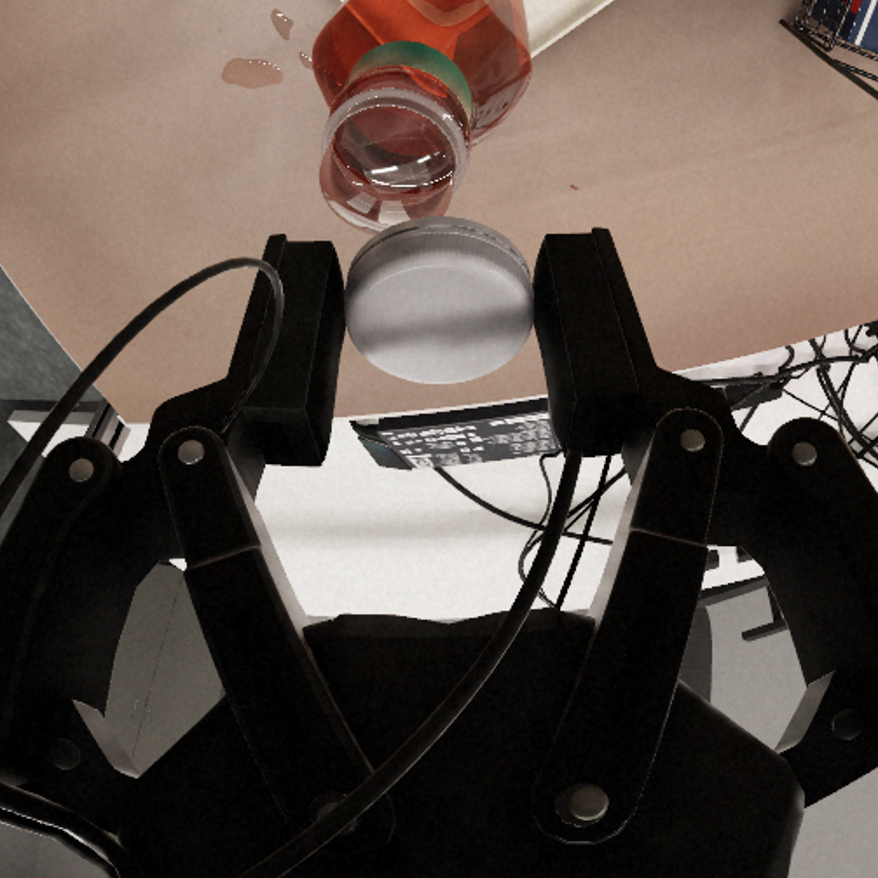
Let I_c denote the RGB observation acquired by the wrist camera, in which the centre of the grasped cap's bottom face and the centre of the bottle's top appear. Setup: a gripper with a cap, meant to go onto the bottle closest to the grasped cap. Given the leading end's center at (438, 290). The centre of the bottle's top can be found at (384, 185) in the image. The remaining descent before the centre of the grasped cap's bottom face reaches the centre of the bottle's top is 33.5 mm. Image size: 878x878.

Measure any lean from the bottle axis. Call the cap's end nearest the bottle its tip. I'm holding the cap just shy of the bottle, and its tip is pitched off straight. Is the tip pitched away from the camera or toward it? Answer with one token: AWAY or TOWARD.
AWAY
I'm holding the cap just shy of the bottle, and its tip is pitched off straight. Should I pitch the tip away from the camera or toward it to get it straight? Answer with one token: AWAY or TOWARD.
TOWARD
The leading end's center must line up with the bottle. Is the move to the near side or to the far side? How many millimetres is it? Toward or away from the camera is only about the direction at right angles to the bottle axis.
0.9 mm to the near side
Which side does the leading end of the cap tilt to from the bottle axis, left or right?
left
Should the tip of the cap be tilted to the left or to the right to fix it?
The tip should be tilted to the right.
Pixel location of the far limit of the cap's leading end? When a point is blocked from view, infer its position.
(424, 350)
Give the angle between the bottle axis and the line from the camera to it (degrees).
35
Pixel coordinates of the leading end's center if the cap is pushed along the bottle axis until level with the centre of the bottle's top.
(449, 201)
